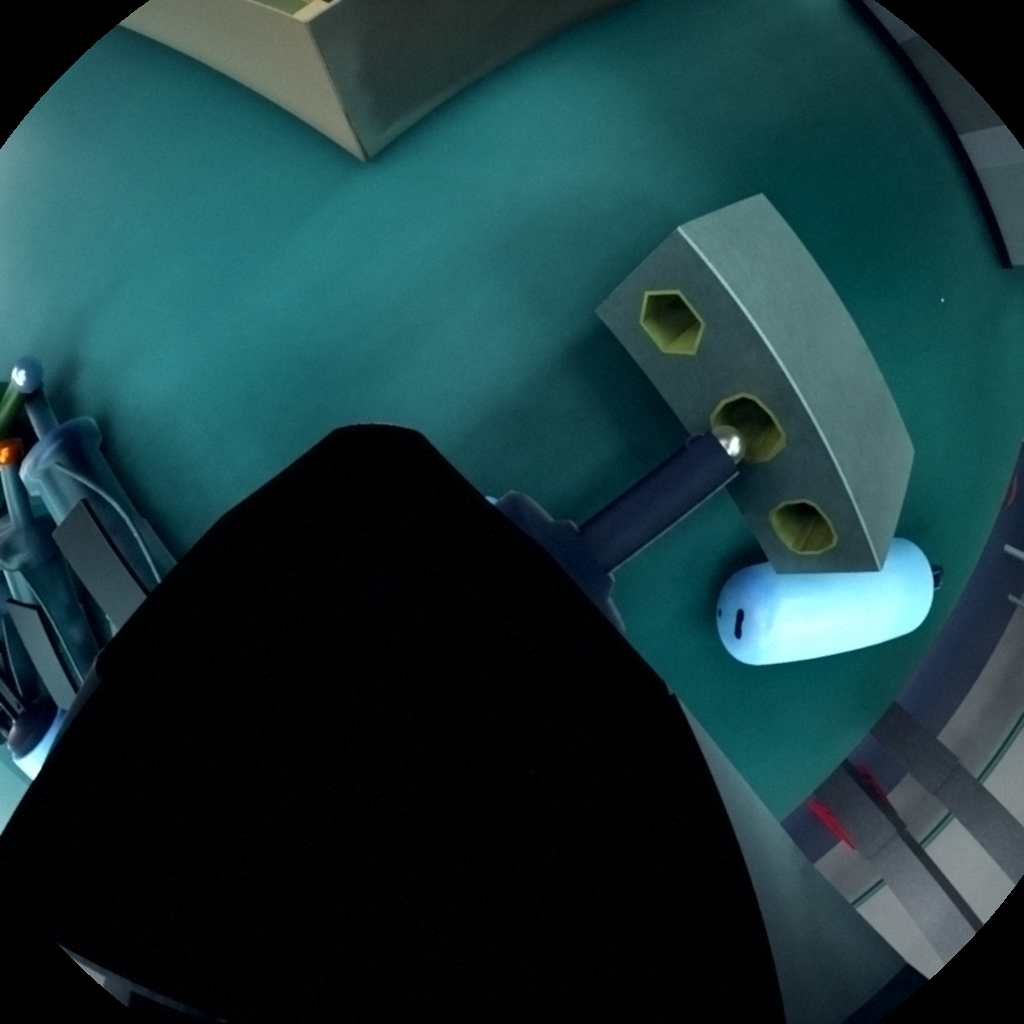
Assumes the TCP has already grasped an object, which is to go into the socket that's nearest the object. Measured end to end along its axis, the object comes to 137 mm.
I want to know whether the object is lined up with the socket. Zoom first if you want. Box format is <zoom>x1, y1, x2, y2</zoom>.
<zoom>540, 380, 790, 630</zoom>
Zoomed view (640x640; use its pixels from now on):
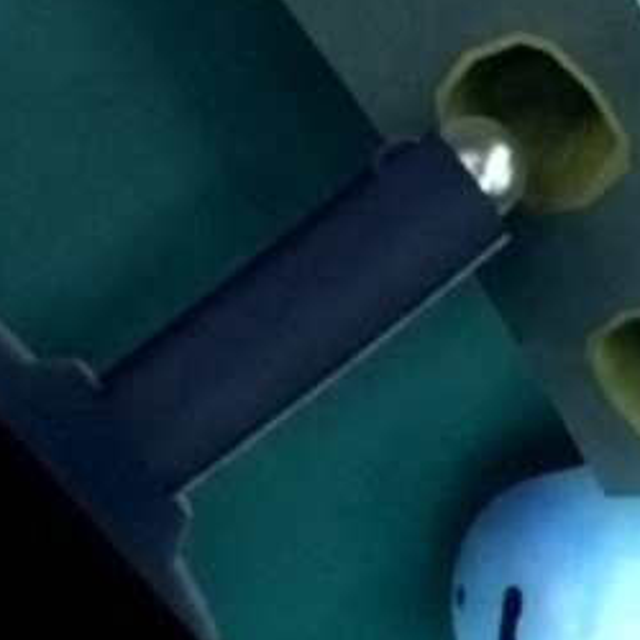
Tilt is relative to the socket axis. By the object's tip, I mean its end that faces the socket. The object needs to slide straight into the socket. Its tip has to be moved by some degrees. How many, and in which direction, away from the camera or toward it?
27 degrees, away from the camera.
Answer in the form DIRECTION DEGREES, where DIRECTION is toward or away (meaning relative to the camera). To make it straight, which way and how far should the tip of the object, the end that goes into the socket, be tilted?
away 27
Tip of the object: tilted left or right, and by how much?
Right by 12°
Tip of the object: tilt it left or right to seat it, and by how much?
Left by 12°
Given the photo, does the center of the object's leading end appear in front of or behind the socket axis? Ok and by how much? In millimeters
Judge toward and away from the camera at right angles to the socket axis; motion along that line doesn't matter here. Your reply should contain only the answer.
0 mm
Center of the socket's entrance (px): (529, 128)
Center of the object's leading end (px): (513, 138)
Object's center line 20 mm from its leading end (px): (302, 308)
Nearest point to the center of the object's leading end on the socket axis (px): (517, 144)
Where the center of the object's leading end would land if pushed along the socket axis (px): (525, 122)
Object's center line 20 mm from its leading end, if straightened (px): (375, 314)
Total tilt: 29 degrees
